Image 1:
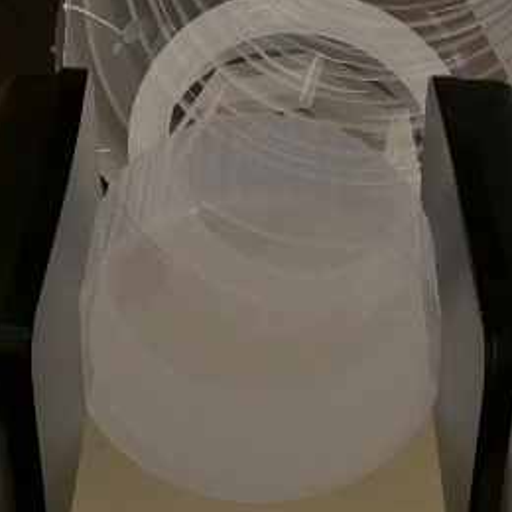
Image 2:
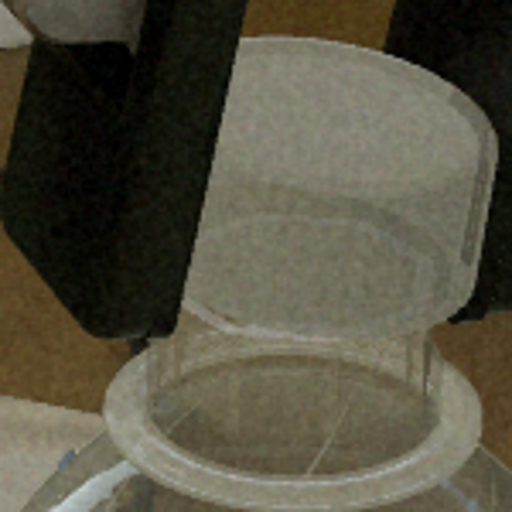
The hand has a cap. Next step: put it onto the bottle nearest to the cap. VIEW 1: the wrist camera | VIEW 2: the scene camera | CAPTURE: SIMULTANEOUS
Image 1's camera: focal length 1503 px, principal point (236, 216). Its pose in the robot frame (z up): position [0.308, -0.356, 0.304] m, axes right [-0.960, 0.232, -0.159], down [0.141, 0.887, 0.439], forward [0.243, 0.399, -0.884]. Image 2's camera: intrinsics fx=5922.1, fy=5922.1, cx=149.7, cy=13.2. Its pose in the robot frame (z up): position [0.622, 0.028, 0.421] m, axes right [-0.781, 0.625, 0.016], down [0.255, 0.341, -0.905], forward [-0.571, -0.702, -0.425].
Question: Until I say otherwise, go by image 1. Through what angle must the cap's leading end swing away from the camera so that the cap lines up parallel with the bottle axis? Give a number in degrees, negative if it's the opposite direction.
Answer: 1.4
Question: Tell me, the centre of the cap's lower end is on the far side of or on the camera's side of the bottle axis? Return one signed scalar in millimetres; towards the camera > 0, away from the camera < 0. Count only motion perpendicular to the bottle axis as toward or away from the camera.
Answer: -3.0
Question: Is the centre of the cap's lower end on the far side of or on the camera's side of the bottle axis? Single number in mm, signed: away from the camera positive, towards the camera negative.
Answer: 3.0
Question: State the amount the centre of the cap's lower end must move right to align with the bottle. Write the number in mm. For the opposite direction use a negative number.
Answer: 0.4
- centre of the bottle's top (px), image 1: (279, 220)
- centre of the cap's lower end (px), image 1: (260, 269)
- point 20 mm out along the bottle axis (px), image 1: (243, 342)
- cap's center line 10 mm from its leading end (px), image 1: (257, 336)
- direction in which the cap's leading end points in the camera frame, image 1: [0.04, -0.49, 0.87]
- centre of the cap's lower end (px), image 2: (301, 254)
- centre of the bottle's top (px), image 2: (297, 276)
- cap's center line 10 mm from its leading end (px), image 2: (321, 147)
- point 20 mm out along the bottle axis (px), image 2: (303, 60)
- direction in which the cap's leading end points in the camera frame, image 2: [-0.15, 0.89, 0.42]
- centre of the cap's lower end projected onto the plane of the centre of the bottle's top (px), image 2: (300, 293)
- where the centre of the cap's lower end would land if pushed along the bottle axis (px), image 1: (266, 248)
